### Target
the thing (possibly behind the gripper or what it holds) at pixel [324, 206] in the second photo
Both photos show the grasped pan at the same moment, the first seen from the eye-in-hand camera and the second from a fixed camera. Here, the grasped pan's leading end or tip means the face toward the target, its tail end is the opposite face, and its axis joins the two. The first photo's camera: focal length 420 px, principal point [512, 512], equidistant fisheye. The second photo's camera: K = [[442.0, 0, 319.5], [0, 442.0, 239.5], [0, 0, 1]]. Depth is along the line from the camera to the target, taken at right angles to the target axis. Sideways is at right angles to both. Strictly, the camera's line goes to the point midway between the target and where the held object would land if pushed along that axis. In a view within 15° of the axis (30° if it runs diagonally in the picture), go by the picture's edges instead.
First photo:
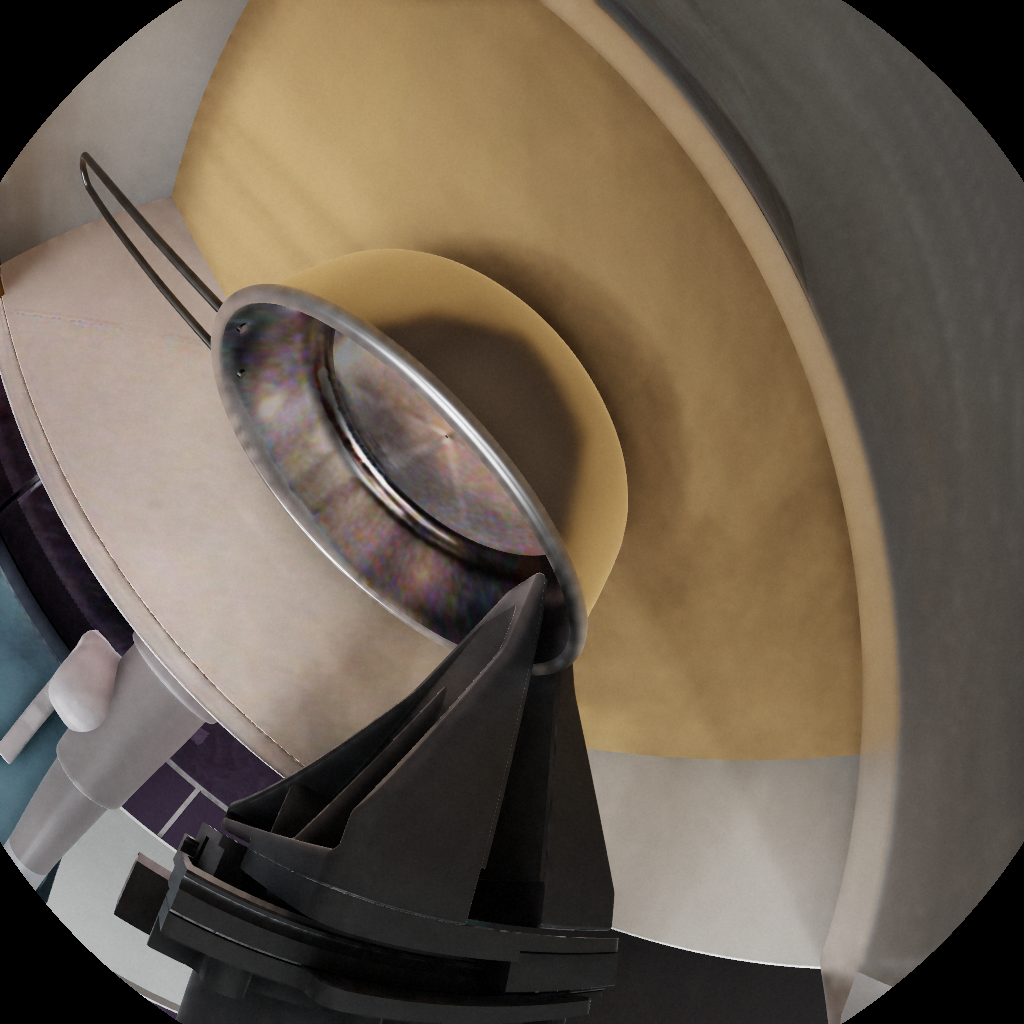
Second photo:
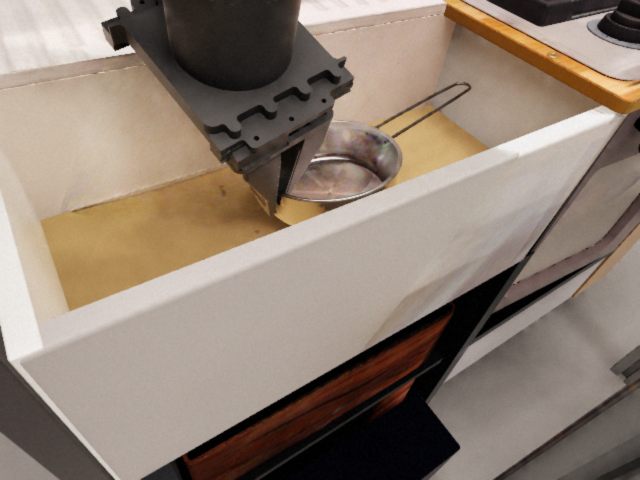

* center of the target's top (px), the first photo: [481, 420]
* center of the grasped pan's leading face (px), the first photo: [448, 434]
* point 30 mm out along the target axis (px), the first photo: [407, 482]
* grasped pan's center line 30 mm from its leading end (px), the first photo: [360, 519]
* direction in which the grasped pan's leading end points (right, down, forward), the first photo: [0.53, -0.66, 0.53]
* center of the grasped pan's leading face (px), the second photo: [328, 193]
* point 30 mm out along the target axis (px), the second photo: [329, 174]
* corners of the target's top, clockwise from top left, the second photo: [38, 219], [429, 103], [555, 196], [105, 422]
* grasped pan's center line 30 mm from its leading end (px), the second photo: [326, 157]
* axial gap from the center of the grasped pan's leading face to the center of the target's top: 11.9 mm
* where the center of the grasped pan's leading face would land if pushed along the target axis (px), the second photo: [327, 205]
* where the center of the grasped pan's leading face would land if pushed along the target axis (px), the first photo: [475, 413]
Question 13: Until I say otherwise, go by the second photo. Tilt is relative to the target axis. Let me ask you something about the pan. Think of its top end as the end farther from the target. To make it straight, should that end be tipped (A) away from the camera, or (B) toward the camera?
B
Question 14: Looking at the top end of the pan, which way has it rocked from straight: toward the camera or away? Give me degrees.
Away from the camera, 4°
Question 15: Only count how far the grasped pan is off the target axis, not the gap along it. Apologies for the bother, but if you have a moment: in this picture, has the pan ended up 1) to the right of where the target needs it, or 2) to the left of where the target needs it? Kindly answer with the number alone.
1
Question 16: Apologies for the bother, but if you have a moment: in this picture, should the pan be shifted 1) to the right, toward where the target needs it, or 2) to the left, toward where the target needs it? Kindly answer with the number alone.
2
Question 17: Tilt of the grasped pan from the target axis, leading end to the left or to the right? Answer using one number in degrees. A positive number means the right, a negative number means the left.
9
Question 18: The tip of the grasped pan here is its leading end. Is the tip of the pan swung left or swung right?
It's swung right.
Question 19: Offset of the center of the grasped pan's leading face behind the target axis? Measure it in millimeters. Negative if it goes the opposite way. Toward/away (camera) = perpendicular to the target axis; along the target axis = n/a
1.8
